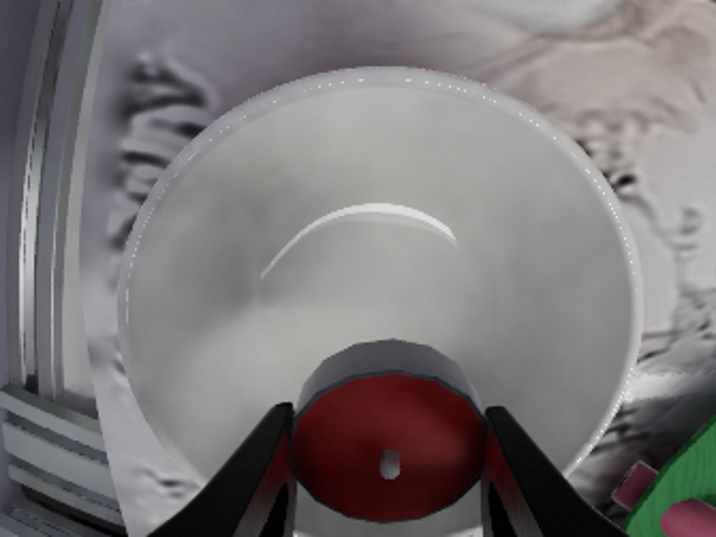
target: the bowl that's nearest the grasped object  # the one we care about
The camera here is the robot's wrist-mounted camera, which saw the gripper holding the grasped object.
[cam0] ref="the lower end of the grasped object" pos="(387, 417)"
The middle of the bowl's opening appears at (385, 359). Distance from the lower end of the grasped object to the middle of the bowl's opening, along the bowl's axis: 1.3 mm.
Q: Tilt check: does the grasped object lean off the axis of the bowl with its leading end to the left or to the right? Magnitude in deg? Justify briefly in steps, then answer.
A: Leading end at (387, 417)
20 mm back along its center line: (390, 474)
If it were straight, that would be at (392, 474)
The difference has a component of 2.5 px to the left
At about 5.69 px/mm, that's 2.5 / 5.69 = 0.4 mm
Its rear end leans asin(0.4 / 20) = 1° that way, so its leading end points to the right
So: 1° right

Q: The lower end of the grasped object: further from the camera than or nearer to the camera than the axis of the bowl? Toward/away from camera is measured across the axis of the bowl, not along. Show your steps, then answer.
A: Leading end at (387, 417), bowl at (385, 359)
Gap along the axis ≈ 1.3 mm
Pushed straight in, it lands at (387, 414)
Its miss has a component of 55.0 px further from the camera
Scale that way ≈ 4.02 px/mm
Offset = 55.0 / 4.02 = 13.7 mm
So: further

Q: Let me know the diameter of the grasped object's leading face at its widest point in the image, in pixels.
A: 180

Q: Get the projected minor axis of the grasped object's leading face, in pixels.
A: 143

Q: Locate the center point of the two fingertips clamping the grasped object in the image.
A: (388, 428)

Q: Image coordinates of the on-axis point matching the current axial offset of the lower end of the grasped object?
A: (385, 362)

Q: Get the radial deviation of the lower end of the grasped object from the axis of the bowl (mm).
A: 13.7
